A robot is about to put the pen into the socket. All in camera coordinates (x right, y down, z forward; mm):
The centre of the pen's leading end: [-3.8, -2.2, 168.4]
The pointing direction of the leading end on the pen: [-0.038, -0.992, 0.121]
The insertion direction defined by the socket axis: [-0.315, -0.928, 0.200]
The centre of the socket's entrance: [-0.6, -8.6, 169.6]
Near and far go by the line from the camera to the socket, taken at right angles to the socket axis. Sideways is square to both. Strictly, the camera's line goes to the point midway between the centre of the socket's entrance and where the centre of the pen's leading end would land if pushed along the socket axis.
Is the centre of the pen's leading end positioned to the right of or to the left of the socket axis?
left

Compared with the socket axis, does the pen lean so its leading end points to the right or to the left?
right

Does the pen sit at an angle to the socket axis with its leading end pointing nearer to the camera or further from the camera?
nearer
